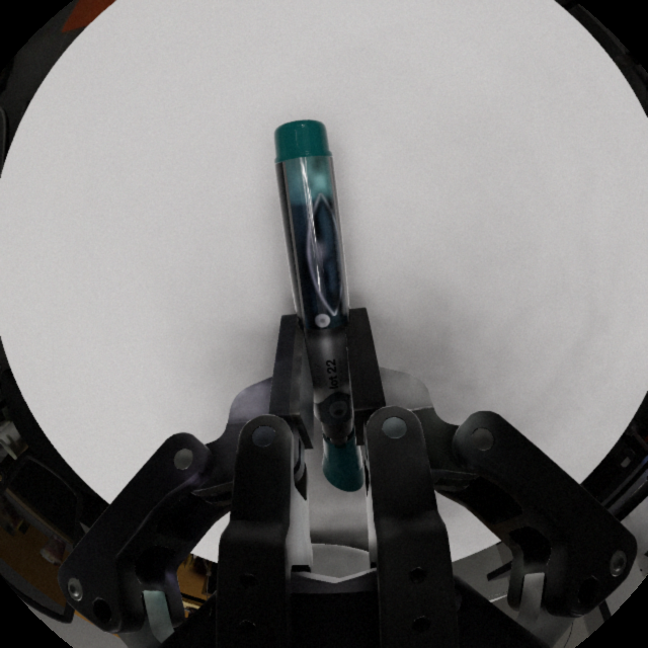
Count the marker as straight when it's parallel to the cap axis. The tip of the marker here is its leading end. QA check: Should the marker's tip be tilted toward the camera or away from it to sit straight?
The tip should be tilted 4° toward the camera.
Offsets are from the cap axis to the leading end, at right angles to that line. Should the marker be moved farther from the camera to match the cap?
Yes
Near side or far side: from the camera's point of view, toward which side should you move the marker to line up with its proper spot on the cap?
Far side
